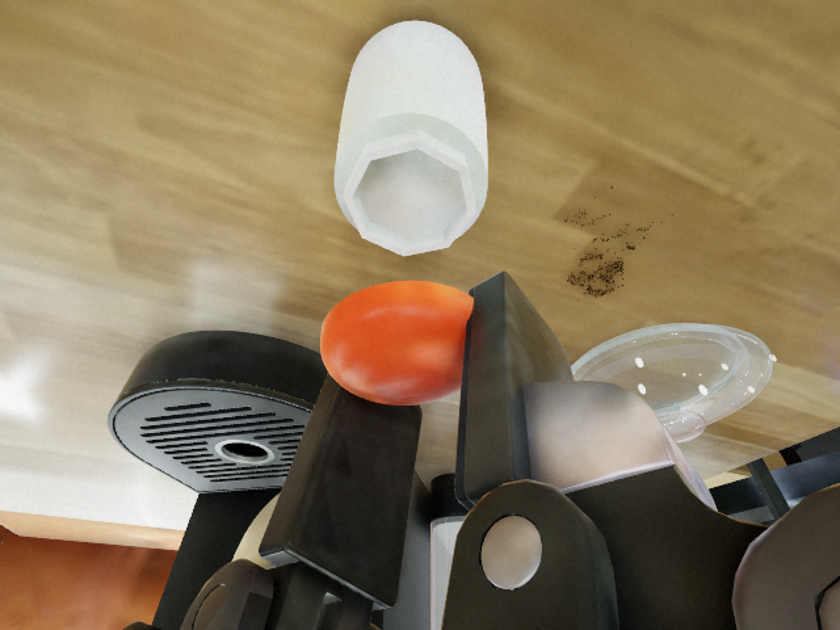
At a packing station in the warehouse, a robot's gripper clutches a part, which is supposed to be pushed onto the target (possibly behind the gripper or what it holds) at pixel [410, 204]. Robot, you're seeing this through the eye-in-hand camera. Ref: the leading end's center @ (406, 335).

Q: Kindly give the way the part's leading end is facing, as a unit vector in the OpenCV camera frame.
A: [-0.07, -0.79, 0.61]
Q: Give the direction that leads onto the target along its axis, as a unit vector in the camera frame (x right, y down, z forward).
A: [0.01, -0.74, 0.67]
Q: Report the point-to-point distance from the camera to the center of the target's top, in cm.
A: 7.7 cm
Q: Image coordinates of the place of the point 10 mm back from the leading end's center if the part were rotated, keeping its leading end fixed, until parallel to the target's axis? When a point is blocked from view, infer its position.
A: (404, 383)
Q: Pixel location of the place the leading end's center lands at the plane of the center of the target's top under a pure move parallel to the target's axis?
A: (409, 266)
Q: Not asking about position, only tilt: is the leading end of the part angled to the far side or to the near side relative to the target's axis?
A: near side
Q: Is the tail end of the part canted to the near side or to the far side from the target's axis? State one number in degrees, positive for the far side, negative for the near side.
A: 4
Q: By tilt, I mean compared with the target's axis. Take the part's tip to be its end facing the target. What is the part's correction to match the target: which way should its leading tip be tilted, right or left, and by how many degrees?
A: Right, 5 degrees
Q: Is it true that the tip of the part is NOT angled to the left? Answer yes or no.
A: no
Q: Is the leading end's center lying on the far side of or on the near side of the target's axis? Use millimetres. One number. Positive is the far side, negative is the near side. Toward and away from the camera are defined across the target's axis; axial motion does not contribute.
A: 15
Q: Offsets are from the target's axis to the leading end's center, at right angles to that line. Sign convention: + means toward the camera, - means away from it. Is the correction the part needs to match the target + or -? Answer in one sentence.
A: The correction is +.
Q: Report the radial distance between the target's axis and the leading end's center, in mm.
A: 15 mm
